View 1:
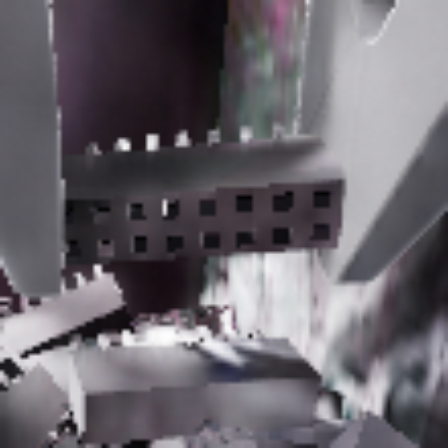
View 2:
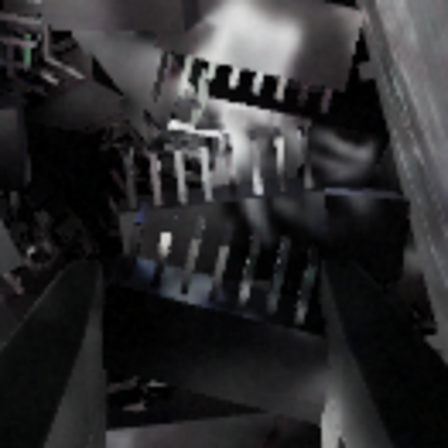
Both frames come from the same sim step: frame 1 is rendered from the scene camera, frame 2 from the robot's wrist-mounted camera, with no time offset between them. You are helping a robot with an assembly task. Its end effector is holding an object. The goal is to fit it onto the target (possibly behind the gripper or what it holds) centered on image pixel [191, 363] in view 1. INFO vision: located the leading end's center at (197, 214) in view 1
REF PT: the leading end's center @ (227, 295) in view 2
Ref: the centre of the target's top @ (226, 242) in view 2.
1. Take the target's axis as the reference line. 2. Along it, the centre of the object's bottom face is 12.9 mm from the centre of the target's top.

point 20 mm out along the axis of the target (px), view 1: (211, 118)
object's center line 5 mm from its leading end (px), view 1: (193, 152)
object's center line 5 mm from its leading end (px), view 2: (221, 327)
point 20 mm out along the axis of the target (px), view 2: (237, 331)
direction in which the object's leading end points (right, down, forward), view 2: [0.12, -0.26, 0.96]
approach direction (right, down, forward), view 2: [-0.03, -0.12, 0.99]
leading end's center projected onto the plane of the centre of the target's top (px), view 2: (221, 241)
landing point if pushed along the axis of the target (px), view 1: (186, 362)
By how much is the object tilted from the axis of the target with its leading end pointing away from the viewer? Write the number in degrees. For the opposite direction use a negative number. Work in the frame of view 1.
10
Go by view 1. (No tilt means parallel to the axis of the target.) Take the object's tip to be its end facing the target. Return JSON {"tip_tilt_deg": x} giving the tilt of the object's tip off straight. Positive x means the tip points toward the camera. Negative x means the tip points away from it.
{"tip_tilt_deg": -10}
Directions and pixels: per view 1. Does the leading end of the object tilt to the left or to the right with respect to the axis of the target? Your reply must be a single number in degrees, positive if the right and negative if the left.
7
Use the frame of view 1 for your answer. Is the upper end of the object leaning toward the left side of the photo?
Yes
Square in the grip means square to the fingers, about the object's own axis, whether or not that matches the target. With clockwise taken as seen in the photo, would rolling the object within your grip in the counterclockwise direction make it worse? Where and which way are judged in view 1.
No
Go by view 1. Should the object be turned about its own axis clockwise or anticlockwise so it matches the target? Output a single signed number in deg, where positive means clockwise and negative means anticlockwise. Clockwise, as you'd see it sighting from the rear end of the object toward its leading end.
-18
